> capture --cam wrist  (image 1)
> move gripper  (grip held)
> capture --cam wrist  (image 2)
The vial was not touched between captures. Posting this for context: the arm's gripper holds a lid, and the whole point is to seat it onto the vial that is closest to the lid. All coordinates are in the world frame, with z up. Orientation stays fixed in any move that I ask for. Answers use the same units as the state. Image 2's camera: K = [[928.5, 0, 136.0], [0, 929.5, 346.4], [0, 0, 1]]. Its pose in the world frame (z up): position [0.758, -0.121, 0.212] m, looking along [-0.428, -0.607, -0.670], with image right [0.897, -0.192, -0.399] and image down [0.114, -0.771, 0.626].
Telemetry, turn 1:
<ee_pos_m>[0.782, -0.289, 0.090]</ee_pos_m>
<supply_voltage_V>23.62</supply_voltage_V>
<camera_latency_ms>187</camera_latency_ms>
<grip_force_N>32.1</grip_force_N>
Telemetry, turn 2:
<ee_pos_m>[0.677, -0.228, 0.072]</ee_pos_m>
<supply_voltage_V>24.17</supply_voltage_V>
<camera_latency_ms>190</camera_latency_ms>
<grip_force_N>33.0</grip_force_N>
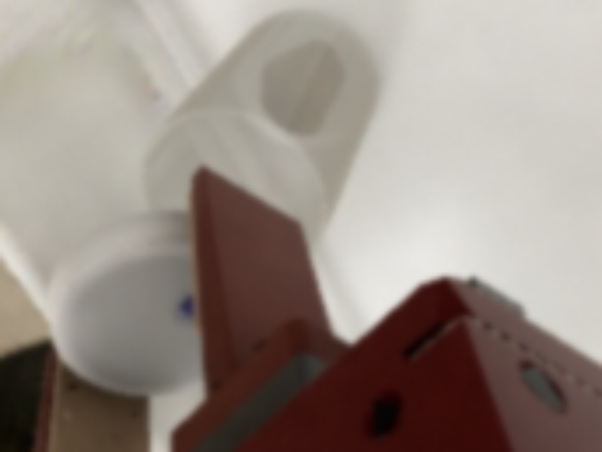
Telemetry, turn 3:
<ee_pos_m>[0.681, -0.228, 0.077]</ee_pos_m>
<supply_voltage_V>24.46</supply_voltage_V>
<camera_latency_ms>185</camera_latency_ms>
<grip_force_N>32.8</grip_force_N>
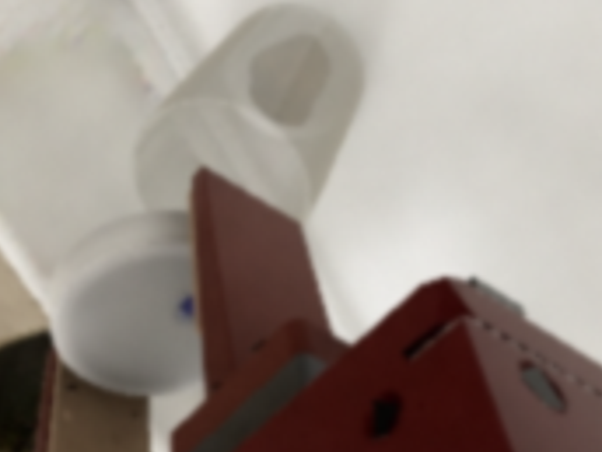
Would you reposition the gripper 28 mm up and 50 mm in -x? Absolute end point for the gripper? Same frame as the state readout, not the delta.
[0.631, -0.228, 0.105]
